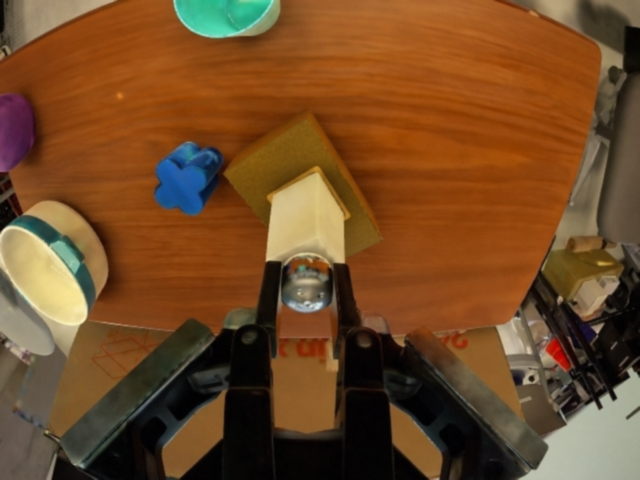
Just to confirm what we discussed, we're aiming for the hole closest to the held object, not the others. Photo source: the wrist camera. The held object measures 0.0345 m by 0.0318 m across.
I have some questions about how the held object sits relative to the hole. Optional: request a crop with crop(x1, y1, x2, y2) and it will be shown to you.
crop(250, 60, 490, 300)
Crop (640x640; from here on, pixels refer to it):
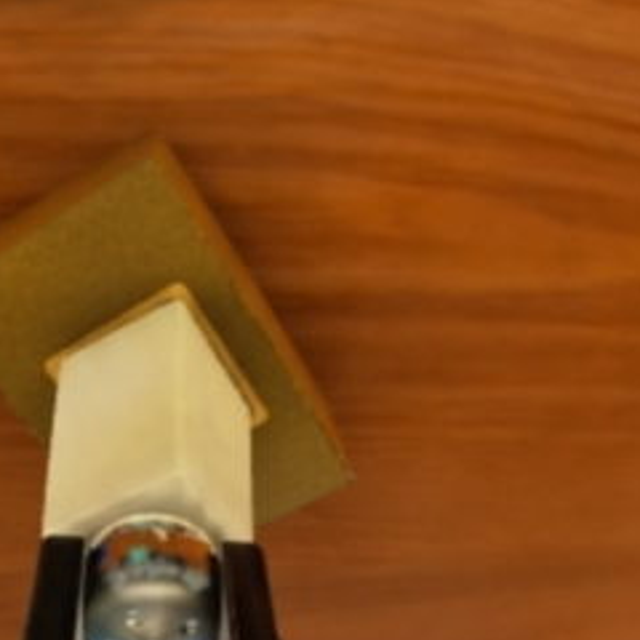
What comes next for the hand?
Swing the held object's rear end 3.8 deg toward the viewer, pivoting on its leading end. Move the held object 2.8 mm away from the viewer. Then guide it straight in.
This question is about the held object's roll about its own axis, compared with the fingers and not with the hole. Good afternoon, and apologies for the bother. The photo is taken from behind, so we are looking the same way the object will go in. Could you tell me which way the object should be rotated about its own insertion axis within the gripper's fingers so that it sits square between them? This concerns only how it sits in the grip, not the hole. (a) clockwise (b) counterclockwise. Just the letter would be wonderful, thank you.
a
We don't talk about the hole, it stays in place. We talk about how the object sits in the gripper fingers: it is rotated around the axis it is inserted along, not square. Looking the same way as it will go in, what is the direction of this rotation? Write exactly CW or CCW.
CCW
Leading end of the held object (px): [156, 384]
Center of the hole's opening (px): [158, 391]
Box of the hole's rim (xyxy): [56, 295, 256, 476]
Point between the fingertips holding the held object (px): [151, 581]
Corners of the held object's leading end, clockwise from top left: [58, 359], [179, 294], [252, 410], [137, 464]
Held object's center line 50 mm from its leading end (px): [153, 528]
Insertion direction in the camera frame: [-0.02, -0.56, 0.83]
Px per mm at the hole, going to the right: 4.3
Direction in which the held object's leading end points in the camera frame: [-0.02, -0.61, 0.79]
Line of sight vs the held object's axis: 31.0 deg
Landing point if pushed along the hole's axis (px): [156, 380]
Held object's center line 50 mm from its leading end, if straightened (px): [154, 513]
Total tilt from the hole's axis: 3.8 deg
